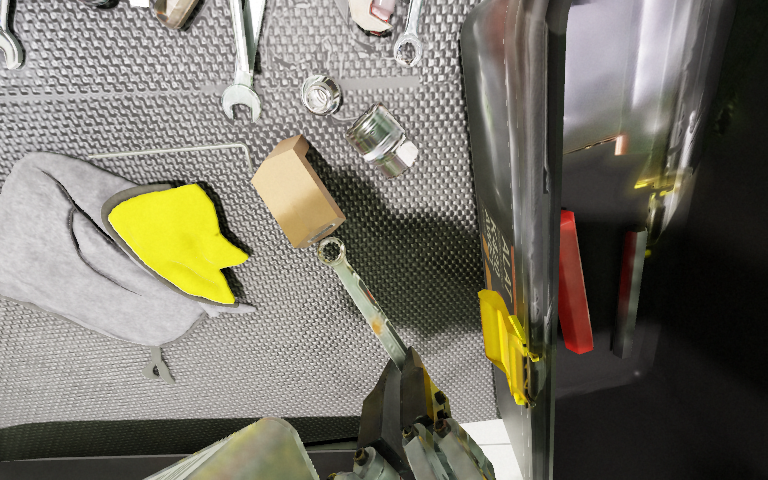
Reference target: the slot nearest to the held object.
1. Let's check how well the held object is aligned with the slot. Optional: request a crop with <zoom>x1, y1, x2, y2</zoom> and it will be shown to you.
<zoom>270, 200, 400, 330</zoom>
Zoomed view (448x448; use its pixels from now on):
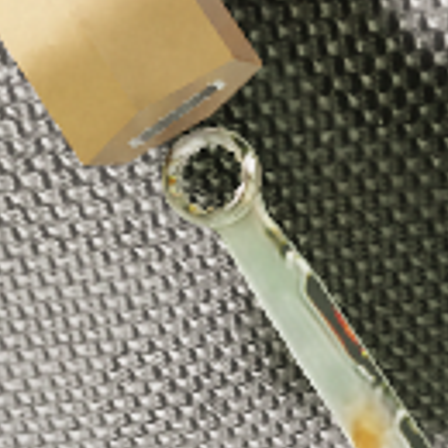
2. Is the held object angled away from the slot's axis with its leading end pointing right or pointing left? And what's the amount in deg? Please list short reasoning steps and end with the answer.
Leading end at [186, 136]
50 mm back along its center line: [351, 400]
If it were straight, that would be at [357, 395]
The difference has a component of 7.1 px left
At about 6.4 px/mm, that's 7.1 / 6.4 = 1.1 mm
Its back end leans asin(1.1 / 50) = 1° that way, so its leading end points right
So: 1° right
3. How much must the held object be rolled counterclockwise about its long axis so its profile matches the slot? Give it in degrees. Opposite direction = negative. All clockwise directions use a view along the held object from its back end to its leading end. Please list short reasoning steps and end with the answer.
Across its leading end, its midline runs from [161, 151] to [210, 120]
Matched to the slot, that would run from [163, 151] to [208, 120]
So it's rolled about 9° clockwise
So: 9
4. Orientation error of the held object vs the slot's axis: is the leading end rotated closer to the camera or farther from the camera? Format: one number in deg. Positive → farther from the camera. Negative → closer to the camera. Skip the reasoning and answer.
2
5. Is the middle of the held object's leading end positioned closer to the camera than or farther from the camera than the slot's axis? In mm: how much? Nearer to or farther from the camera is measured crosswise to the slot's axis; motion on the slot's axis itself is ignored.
Unclear from this view: probably between 7.0 mm closer and 5.0 mm farther. I'd look again from closer, or from another side.
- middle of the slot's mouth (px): [177, 114]
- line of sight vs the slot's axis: 78°
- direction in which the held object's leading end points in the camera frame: [-0.54, -0.83, 0.12]
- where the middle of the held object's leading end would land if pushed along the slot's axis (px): [174, 119]
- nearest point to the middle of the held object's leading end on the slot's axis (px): [188, 131]
